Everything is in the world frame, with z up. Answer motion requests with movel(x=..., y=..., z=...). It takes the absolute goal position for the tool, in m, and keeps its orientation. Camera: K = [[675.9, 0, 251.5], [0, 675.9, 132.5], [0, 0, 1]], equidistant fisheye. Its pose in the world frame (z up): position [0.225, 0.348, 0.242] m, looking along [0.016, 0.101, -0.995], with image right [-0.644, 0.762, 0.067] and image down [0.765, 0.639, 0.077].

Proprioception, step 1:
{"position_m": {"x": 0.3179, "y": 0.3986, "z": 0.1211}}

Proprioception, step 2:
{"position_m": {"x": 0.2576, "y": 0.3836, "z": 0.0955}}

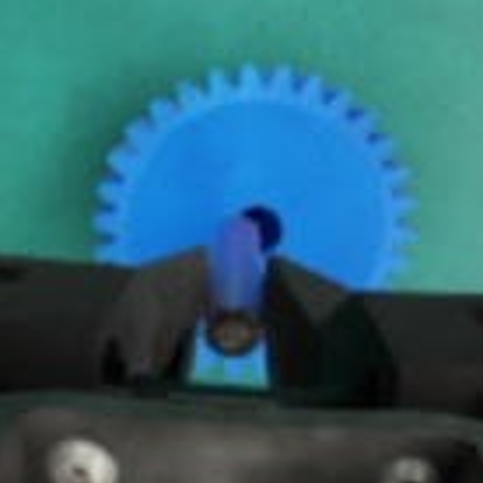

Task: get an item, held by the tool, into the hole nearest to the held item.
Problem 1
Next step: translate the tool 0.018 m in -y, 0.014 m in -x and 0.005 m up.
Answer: movel(x=0.2436, y=0.3656, z=0.1005)
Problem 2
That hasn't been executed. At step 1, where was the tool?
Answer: {"x": 0.3179, "y": 0.3986, "z": 0.1211}
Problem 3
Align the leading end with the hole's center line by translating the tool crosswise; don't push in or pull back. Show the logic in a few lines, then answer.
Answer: Now at {"x": 0.2576, "y": 0.3836, "z": 0.0955}
Move by {"x": -0.0025, "y": 0.0063, "z": 0.0000}
x: 0.2576 - 0.0025 = 0.2551
y: 0.3836 + 0.0063 = 0.3899
z: 0.0955 + 0.0000 = 0.0955
Final answer: movel(x=0.2551, y=0.3899, z=0.0955)
